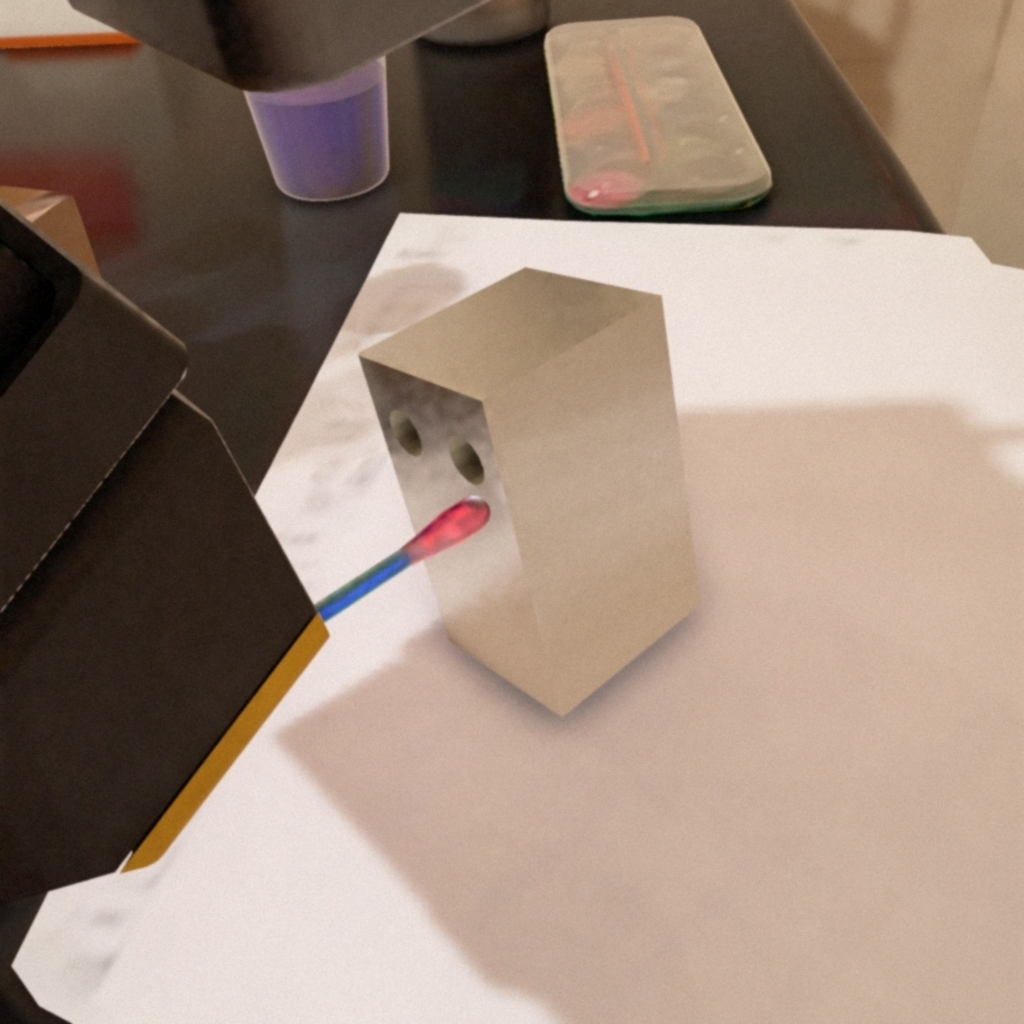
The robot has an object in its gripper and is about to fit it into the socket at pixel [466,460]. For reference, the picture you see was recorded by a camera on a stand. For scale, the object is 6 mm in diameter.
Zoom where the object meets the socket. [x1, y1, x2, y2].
[370, 340, 620, 590]
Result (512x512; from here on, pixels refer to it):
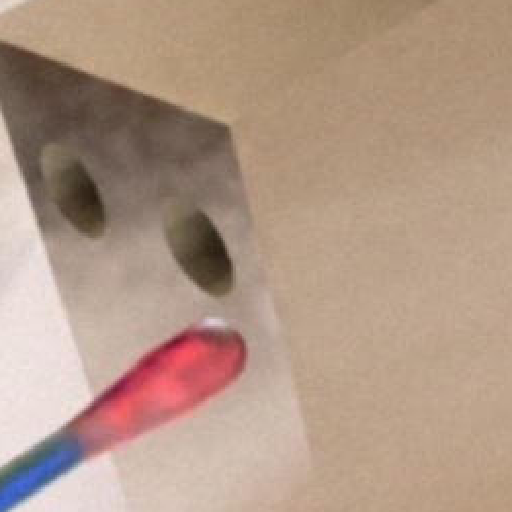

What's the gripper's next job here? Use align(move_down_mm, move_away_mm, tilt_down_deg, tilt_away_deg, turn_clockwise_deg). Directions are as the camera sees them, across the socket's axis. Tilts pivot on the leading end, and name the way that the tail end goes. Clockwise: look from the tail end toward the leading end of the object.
align(-8.3, 1.7, 0, 0, 0)

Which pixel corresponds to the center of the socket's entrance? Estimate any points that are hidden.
(196, 246)

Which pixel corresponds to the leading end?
(238, 337)

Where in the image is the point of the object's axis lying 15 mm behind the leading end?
(99, 428)

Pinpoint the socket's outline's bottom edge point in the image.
(227, 295)

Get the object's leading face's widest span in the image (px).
59

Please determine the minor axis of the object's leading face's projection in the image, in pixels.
27

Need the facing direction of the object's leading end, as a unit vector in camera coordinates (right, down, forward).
[0.74, -0.49, 0.47]

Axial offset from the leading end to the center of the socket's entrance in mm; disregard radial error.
2 mm

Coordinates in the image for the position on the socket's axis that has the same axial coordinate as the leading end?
(178, 258)

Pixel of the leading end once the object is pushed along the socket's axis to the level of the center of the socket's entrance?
(256, 325)
